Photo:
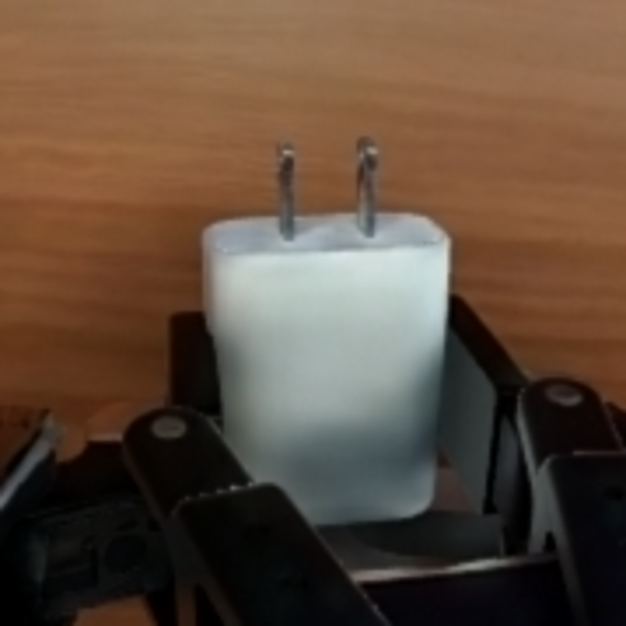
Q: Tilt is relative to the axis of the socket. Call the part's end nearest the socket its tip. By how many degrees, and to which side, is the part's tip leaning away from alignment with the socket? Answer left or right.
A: 6 degrees, right
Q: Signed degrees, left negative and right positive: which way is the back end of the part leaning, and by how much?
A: -6°
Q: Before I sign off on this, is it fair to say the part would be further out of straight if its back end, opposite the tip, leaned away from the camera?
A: No
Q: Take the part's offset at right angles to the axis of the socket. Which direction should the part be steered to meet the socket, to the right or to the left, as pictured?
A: It should be steered to the right.
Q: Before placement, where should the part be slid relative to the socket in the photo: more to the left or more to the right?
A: It should be slid more to the right.
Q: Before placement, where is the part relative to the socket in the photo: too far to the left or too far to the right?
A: It's too far to the left.
